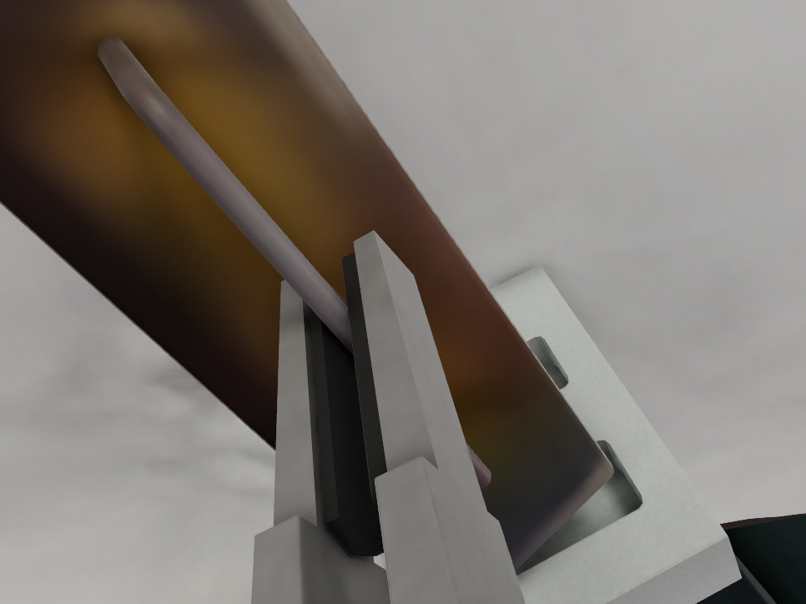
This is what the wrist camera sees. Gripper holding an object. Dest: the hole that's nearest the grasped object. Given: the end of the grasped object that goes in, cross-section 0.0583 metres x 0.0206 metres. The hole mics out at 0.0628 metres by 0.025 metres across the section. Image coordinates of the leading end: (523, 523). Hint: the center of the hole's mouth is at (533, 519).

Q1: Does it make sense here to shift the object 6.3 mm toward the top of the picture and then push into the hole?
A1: No. Swing the object's back end 7 deg to the right and 4 deg toward the bottom of the picture, pivoting on its leading end. Roll it 14 deg clockwise, as seen from its back end. Then make that move, and push it straight in.

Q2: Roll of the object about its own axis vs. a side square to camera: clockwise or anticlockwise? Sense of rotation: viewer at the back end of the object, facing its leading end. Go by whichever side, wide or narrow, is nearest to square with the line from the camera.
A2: clockwise

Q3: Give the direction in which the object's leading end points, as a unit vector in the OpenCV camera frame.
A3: [0.49, 0.70, 0.51]

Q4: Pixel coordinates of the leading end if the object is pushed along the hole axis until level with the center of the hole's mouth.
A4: (535, 540)

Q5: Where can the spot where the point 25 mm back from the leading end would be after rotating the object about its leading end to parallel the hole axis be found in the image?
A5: (494, 481)
